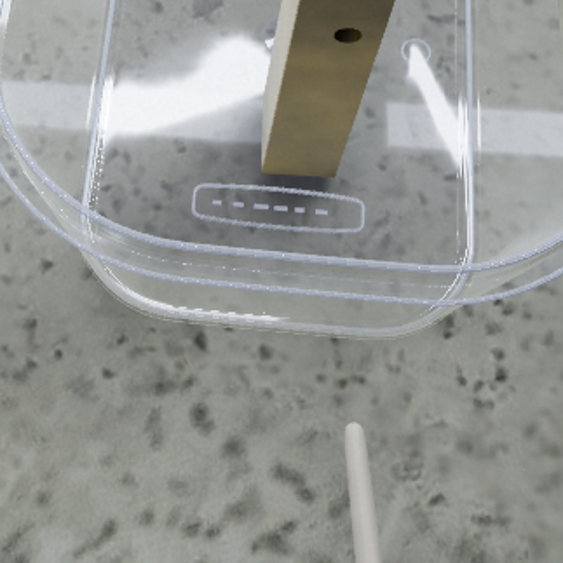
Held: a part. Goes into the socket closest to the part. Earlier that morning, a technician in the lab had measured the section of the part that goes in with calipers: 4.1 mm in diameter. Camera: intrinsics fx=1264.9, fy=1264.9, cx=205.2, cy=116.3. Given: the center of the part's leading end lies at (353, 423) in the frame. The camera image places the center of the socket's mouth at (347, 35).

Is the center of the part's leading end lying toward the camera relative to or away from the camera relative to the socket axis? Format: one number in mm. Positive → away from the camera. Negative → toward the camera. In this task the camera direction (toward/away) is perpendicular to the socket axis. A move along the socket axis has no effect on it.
-0.8
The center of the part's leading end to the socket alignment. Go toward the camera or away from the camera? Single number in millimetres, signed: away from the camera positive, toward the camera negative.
0.8
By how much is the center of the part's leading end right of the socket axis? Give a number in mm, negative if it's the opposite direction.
0.1
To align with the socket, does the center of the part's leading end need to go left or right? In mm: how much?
0.1 mm left
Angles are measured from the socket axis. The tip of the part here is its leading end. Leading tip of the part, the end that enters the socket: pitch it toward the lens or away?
Away
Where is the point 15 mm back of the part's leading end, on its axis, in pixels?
(363, 515)
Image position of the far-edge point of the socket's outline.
(348, 43)
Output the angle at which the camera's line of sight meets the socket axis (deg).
58.2
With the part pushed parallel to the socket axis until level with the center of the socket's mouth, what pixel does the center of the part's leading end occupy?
(348, 33)
